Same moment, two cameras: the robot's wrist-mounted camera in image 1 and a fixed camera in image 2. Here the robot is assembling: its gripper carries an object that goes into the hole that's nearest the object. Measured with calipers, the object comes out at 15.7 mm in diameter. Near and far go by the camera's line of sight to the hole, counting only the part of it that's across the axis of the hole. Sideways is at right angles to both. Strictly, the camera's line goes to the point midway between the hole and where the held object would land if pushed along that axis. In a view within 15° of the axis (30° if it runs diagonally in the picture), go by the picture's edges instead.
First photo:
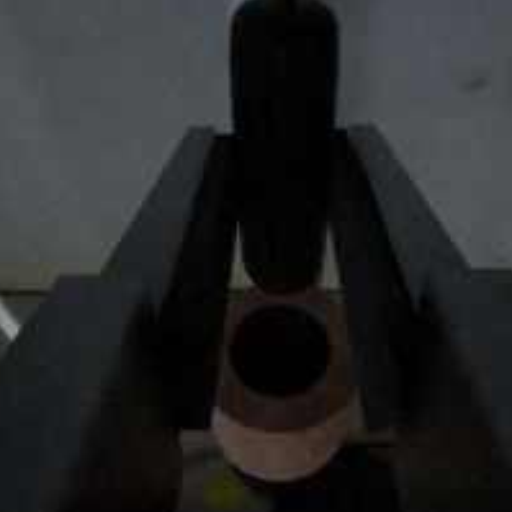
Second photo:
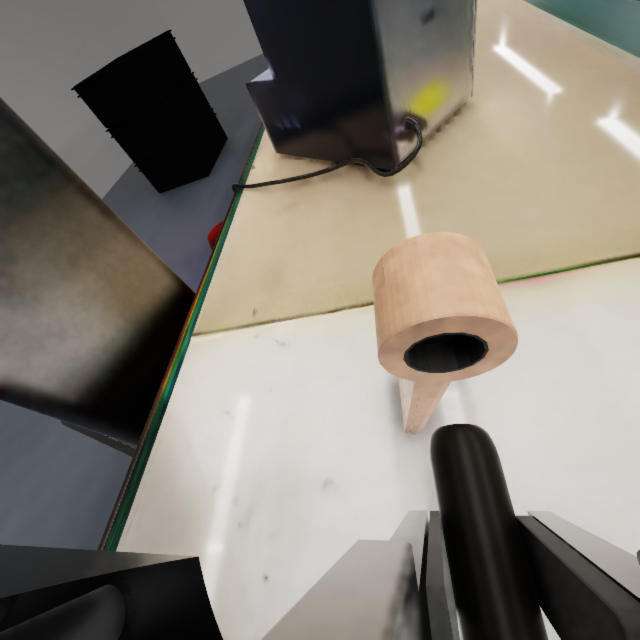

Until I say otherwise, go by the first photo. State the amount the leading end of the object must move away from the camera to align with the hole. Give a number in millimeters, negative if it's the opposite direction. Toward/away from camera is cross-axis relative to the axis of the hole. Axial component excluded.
-7
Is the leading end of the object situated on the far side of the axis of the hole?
Yes
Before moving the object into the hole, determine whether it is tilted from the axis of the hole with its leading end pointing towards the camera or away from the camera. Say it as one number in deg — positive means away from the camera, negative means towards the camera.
2
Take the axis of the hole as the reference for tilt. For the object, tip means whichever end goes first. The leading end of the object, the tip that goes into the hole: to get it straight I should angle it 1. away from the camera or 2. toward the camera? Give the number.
2
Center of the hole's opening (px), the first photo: (280, 348)
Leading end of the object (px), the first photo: (282, 271)
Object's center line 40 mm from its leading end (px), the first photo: (283, 102)
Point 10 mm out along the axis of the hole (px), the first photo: (280, 323)
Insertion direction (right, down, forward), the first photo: [-0.01, 0.68, 0.73]
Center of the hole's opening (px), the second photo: (444, 354)
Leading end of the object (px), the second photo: (457, 429)
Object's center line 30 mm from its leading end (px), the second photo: (490, 580)
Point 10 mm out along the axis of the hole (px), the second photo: (452, 388)
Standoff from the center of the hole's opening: 19 mm
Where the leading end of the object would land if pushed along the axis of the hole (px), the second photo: (443, 366)
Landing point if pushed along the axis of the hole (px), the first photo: (282, 321)
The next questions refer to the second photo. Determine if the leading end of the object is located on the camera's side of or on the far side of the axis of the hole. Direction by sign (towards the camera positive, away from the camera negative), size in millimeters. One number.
-7
